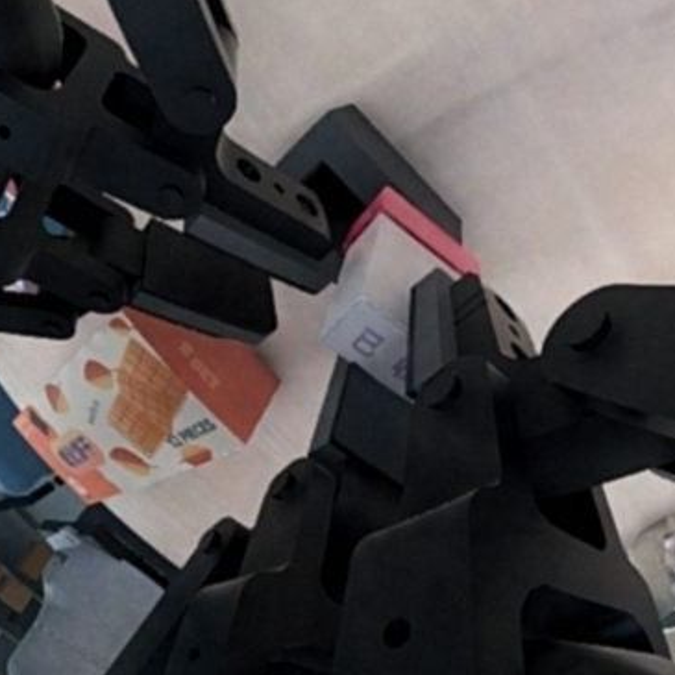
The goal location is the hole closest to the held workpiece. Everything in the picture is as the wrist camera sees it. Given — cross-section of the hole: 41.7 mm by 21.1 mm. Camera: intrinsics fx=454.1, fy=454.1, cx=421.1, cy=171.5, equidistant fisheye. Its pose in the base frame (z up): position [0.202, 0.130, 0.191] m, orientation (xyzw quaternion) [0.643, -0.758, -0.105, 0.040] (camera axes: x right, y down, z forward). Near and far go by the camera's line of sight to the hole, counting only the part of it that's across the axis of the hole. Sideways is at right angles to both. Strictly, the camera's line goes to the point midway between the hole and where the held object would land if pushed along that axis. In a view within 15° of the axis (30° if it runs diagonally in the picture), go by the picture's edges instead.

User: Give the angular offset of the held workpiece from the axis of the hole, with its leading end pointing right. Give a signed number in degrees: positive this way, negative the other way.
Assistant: -4
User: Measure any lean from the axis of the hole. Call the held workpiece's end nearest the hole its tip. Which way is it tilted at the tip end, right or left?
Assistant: left
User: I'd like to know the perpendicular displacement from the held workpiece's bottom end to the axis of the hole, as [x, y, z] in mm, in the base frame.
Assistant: [6.3, 27.8, 0.0]
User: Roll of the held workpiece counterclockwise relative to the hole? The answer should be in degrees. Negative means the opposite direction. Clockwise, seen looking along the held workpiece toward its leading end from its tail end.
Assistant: +7
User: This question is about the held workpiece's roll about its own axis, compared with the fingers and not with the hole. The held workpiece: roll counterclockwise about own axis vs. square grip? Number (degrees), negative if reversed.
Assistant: +7
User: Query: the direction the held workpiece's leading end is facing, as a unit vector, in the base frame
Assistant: [0.01, 0.07, -1.00]
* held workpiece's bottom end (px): (416, 244)
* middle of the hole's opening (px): (341, 220)
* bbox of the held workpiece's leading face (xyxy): [351, 185, 479, 297]
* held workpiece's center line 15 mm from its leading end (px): (415, 263)
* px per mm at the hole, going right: 2.8
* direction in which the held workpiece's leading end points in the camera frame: [0.01, -0.21, 0.98]
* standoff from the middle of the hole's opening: 0.0172 m
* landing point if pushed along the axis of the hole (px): (420, 226)
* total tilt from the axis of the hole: 4°
